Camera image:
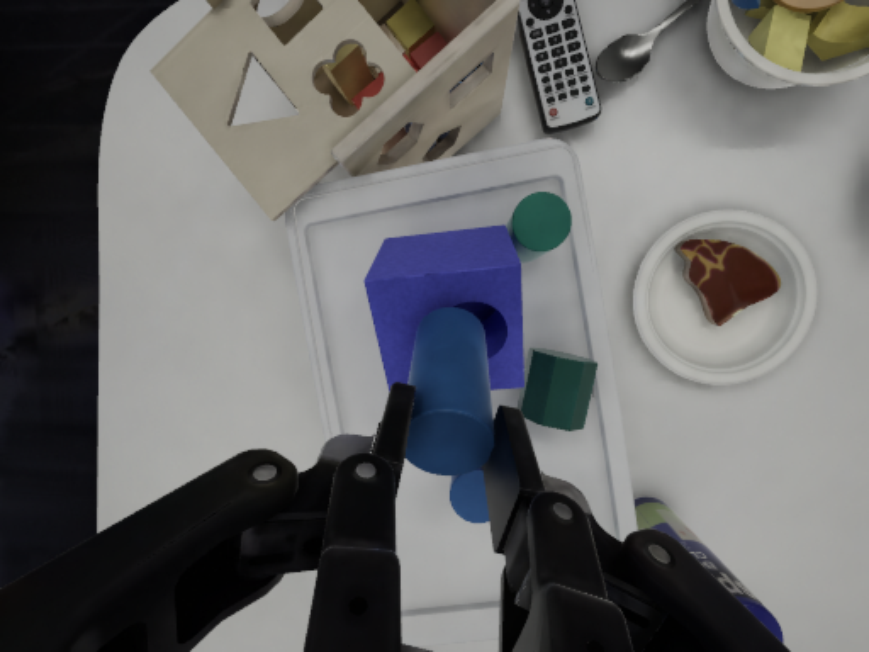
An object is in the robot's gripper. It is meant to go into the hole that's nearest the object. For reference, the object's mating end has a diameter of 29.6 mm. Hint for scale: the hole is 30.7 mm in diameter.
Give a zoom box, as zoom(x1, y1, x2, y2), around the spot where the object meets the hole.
zoom(360, 210, 610, 460)
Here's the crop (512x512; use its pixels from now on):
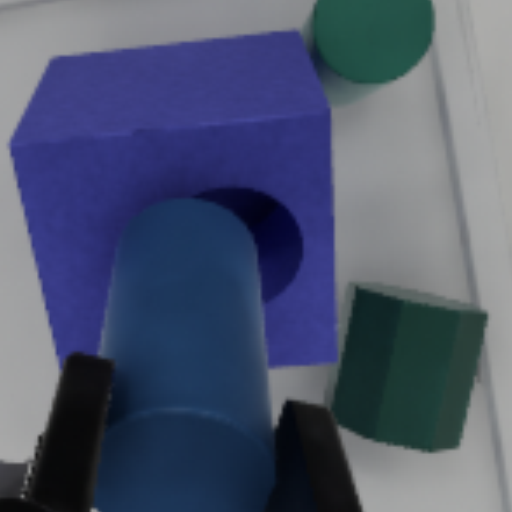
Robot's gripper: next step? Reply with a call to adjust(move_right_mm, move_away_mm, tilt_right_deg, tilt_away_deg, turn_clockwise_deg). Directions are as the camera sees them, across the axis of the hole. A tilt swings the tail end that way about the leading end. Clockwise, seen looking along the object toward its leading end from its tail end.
adjust(9.4, 1.0, 1, -3, 0)
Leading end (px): [186, 257]
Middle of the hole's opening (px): [230, 251]
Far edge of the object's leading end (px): [189, 313]
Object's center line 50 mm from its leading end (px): [180, 434]
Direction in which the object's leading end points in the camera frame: [0.05, -0.54, 0.84]
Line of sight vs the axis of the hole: 30 deg
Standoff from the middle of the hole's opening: 3.8 mm
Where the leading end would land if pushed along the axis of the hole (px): [186, 248]
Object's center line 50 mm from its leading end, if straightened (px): [183, 420]
